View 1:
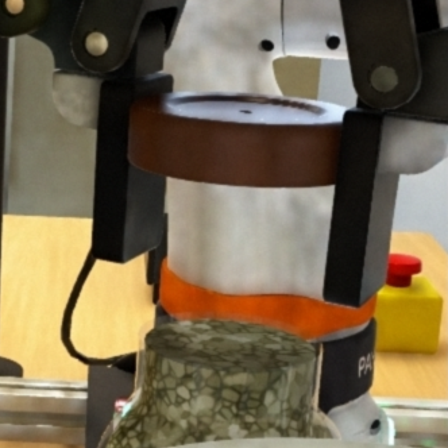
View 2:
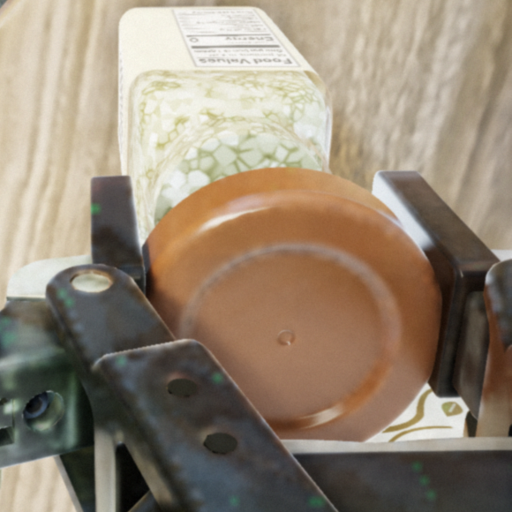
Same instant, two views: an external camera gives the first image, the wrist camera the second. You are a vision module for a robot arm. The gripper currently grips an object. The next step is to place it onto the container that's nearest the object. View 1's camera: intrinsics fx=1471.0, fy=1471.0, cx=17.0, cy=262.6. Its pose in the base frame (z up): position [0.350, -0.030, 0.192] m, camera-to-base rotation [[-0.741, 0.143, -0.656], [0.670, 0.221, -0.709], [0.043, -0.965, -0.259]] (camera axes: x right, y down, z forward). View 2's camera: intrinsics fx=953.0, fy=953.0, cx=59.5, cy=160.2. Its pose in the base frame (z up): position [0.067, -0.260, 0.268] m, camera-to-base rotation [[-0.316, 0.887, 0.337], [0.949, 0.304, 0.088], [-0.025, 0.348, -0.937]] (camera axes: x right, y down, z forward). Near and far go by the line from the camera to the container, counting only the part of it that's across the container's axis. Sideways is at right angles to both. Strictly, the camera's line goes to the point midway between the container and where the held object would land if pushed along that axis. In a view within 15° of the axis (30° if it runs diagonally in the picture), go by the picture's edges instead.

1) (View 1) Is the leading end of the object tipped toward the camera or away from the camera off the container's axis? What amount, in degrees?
toward, 1°
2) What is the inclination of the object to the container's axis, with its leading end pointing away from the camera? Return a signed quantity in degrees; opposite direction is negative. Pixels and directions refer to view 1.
-1
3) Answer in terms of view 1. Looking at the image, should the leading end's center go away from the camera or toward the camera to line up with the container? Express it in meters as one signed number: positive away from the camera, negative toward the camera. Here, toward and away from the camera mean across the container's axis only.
-0.0022
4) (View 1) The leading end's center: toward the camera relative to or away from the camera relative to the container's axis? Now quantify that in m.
away, 0.0022 m
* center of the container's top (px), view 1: [229, 337]
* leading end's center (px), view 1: [242, 166]
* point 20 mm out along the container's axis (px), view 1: [237, 241]
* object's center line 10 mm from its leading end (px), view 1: [246, 115]
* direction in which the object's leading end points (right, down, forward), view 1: [-0.04, 0.97, 0.24]
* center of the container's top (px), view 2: [244, 221]
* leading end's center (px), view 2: [272, 301]
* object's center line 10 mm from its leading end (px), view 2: [285, 334]
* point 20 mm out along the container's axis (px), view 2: [262, 269]
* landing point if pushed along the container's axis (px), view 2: [238, 212]
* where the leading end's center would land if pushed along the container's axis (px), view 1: [227, 334]
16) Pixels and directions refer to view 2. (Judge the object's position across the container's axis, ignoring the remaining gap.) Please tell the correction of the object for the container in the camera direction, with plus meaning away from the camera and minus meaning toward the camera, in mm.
+2.2 mm
